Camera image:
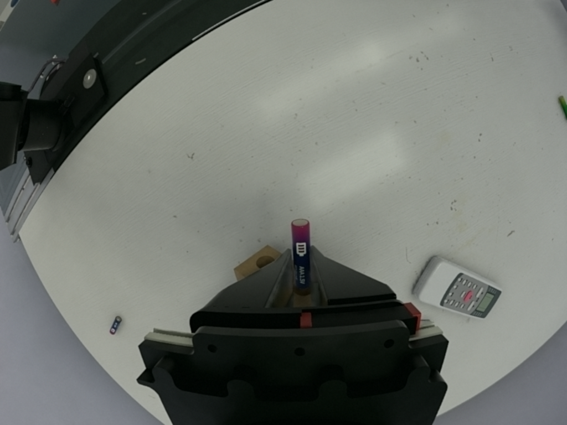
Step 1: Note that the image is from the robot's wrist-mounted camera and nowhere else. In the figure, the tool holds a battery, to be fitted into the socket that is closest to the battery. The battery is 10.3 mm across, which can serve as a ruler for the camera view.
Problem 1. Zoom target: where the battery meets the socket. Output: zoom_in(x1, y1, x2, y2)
zoom_in(270, 210, 370, 310)
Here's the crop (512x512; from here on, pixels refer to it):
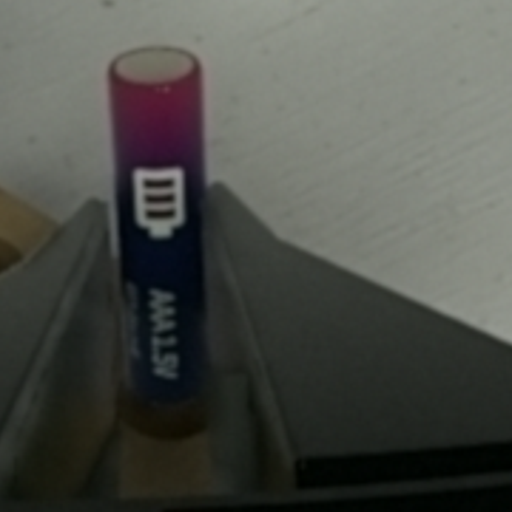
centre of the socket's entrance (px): (170, 397)
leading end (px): (169, 387)
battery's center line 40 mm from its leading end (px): (155, 101)
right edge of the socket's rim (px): (225, 395)
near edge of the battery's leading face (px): (170, 414)
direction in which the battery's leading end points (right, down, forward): [0.08, 0.91, 0.41]
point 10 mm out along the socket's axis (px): (169, 346)
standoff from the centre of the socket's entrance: 4.1 mm
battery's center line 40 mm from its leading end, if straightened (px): (162, 140)
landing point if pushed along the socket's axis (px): (170, 407)

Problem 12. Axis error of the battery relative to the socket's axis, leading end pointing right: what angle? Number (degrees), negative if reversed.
0.7

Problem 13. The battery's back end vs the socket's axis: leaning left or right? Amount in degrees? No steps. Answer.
left, 0.7 degrees

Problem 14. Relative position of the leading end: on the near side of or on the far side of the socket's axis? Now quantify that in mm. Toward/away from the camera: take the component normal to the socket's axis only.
near side, 1.7 mm

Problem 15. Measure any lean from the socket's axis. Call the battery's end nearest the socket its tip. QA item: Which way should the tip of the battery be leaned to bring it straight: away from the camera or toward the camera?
The tip should be leaned 10.3° away from the camera.
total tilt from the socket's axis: 10.3 degrees
